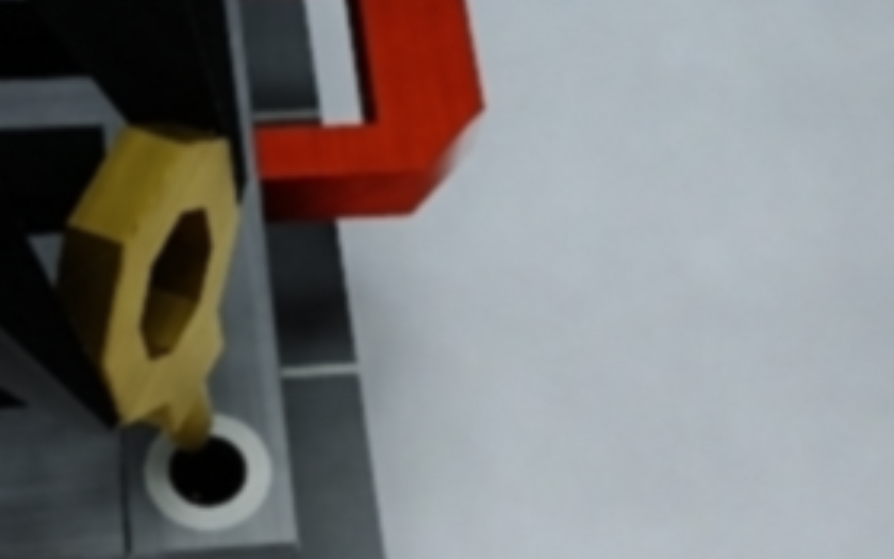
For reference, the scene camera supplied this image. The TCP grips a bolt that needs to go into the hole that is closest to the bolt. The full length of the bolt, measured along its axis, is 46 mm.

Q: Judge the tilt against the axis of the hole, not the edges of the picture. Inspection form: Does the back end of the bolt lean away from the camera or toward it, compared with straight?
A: The back end leans 3° away from the camera.
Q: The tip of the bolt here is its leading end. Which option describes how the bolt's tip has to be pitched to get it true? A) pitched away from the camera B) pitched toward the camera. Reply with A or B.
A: A
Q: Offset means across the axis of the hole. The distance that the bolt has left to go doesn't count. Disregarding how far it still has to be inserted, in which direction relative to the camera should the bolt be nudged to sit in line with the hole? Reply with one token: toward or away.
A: toward
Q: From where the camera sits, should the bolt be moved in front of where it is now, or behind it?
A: in front
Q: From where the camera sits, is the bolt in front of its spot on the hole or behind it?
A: behind
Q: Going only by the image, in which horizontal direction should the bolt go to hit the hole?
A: Rightward
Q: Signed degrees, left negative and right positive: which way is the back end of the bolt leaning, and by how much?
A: -7°
